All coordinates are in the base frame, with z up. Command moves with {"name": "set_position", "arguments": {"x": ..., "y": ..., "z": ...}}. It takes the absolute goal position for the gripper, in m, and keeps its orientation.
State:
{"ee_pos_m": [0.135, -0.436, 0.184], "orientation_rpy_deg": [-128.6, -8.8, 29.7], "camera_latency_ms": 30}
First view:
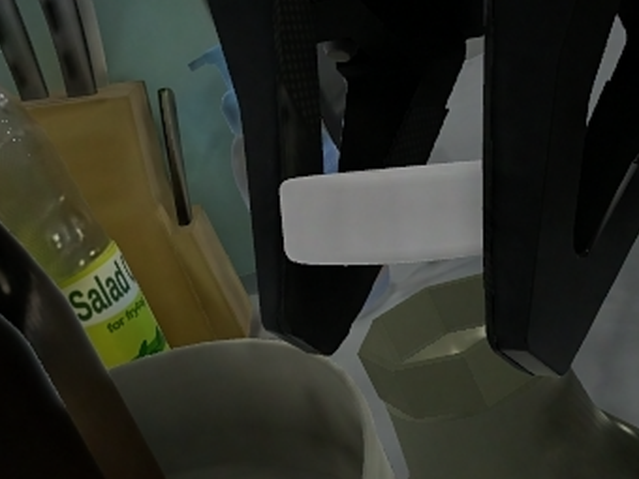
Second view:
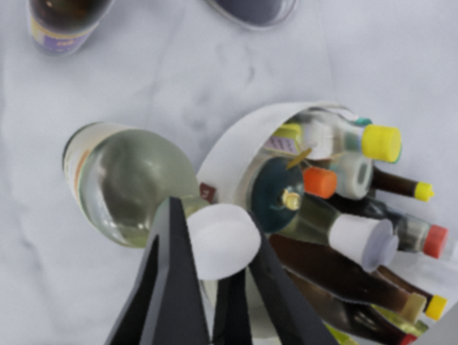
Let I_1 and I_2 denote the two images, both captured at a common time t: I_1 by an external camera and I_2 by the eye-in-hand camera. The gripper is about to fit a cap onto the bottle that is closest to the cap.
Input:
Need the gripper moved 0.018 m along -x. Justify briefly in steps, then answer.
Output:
Now at [0.135, -0.436, 0.184]
Move by [-0.018, 0.000, 0.000]
x: 0.135 - 0.018 = 0.117
y: -0.436 + 0.000 = -0.436
z: 0.184 + 0.000 = 0.184
So: {"name": "set_position", "arguments": {"x": 0.117, "y": -0.436, "z": 0.184}}
